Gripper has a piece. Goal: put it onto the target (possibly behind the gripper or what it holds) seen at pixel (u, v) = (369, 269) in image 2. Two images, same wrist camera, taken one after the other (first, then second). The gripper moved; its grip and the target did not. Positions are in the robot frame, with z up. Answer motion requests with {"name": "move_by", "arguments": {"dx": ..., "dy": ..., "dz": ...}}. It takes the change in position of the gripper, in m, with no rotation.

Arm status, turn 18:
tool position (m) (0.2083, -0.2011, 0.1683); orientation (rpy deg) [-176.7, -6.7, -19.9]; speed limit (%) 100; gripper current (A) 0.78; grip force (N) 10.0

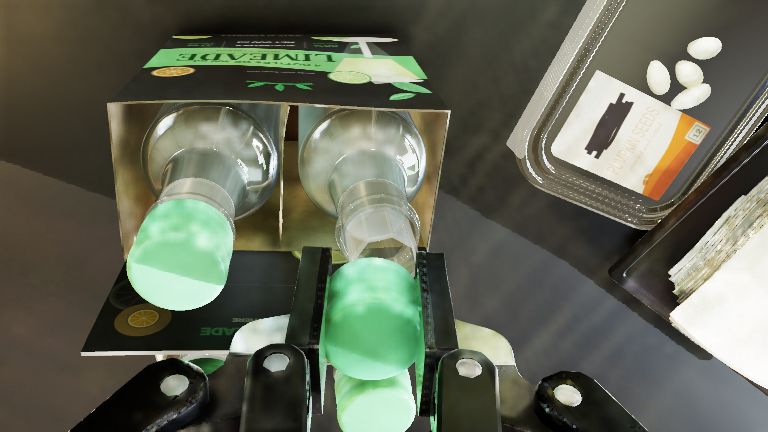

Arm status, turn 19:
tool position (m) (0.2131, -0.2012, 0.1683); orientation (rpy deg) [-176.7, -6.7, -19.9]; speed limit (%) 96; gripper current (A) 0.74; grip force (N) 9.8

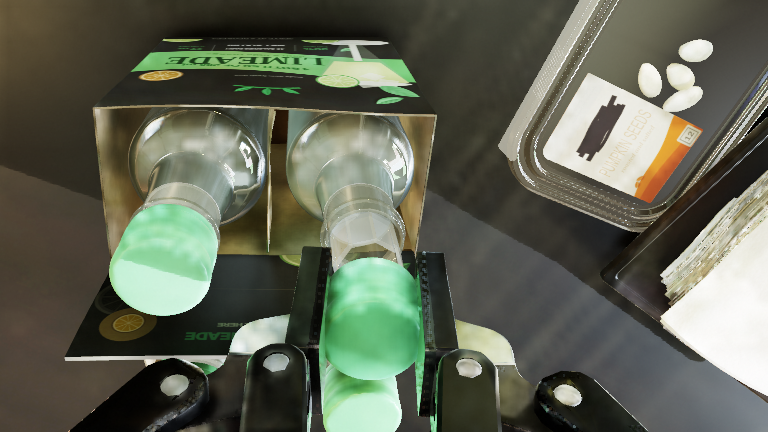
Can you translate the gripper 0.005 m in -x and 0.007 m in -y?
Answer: {"name": "move_by", "arguments": {"dx": -0.0050, "dy": -0.0070, "dz": 0.0000}}

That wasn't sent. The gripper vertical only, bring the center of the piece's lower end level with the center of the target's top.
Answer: {"name": "move_by", "arguments": {"dx": 0.0000, "dy": 0.0000, "dz": -0.0088}}

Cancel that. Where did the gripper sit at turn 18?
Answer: (0.2083, -0.2011, 0.1683)

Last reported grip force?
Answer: 9.8 N
